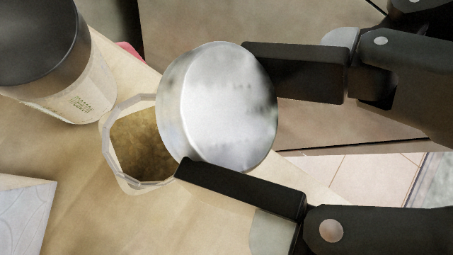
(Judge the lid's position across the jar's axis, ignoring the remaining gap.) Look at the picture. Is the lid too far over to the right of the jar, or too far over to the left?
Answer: right
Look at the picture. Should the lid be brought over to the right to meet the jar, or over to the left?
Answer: left
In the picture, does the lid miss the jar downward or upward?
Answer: It misses upward in the picture.
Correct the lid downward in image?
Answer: Yes
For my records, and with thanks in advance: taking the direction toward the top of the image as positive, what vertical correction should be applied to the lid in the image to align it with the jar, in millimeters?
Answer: -7.8 mm
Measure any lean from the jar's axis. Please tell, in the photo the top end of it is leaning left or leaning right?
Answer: right
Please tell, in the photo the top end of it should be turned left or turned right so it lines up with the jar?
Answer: left
